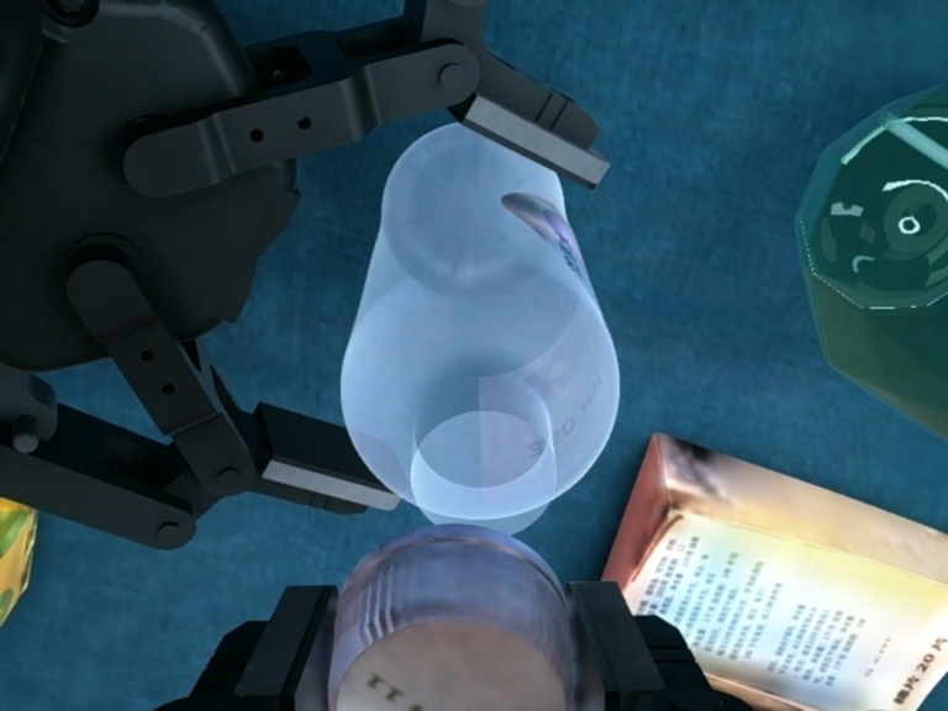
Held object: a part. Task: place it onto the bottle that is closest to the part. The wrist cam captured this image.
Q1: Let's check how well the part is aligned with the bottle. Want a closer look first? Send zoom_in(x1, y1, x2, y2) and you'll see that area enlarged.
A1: zoom_in(170, 241, 640, 711)
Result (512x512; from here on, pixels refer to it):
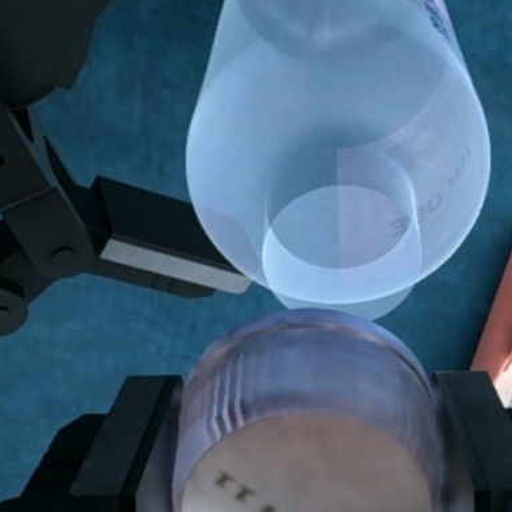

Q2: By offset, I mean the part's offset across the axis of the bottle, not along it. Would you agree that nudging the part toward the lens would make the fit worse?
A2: No

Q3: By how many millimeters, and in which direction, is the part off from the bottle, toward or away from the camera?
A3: 5 mm away from the camera

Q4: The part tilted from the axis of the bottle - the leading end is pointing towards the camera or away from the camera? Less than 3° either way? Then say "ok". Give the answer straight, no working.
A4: Towards

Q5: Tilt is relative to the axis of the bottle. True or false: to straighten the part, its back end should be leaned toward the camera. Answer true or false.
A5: true
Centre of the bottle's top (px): (342, 257)
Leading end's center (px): (307, 411)
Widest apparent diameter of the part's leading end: 251 px
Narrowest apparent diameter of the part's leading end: 199 px
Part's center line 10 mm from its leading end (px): (307, 464)
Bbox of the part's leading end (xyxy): [181, 307, 432, 506]
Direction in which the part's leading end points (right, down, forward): [-0.02, -0.43, 0.90]
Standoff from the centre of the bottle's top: 34 mm
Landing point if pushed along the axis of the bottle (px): (306, 284)
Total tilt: 4°
